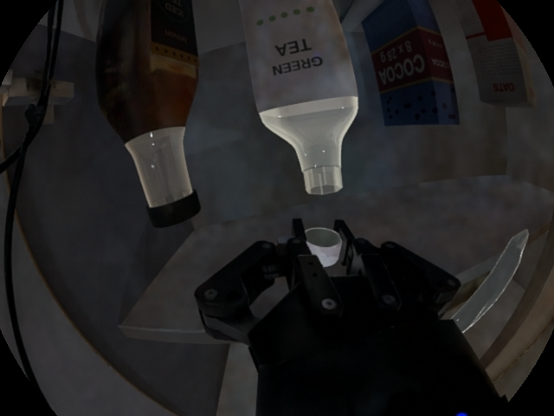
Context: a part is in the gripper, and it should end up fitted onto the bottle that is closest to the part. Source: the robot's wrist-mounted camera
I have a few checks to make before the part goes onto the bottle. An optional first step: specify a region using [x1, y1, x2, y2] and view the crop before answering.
[250, 170, 350, 270]
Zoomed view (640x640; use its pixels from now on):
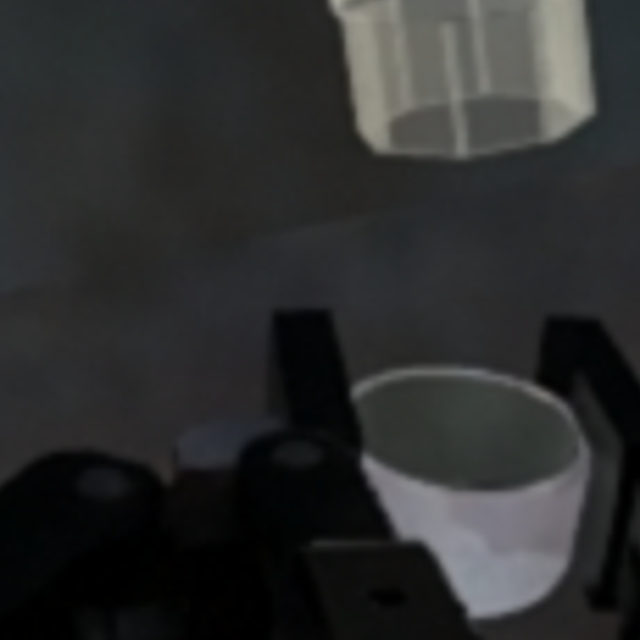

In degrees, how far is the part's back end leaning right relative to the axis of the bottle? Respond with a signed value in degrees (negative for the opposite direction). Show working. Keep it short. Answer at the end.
Leading end at (463, 427)
10 mm back along its center line: (452, 500)
If it were straight, that would be at (469, 501)
The difference has a component of 17.4 px left
At about 8.45 px/mm, that's 17.4 / 8.45 = 2.1 mm
Its back end leans asin(2.1 / 10) = 12° that way, so its leading end points right
So: -12

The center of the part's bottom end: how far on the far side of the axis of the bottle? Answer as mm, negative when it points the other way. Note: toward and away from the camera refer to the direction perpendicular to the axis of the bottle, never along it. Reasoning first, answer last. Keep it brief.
Leading end at (463, 427), bottle at (475, 122)
Gap along the axis ≈ 35.9 mm
Pushed straight on, it lands at (430, 127)
Its miss has a component of 0.0 px to the far side
Scale that way ≈ 2.51 px/mm
Offset = 0.0 / 2.51 = 0.0 mm
So: 0.0

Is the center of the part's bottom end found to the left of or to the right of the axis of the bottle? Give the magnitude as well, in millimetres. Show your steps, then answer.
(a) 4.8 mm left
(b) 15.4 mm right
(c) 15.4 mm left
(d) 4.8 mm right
Leading end at (463, 427), bottle at (475, 122)
Gap along the axis ≈ 35.9 mm
Pushed straight on, it lands at (430, 127)
Its miss has a component of 45.2 px left
Scale that way ≈ 9.49 px/mm
Offset = 45.2 / 9.49 = 4.8 mm
So: a

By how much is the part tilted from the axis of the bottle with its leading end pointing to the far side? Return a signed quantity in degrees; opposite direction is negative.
-1
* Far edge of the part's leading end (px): (460, 368)
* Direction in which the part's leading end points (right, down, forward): [0.03, -0.93, -0.38]
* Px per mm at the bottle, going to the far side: 2.5
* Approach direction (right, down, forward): [-0.17, -0.93, -0.32]
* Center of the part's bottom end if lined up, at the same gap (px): (504, 423)
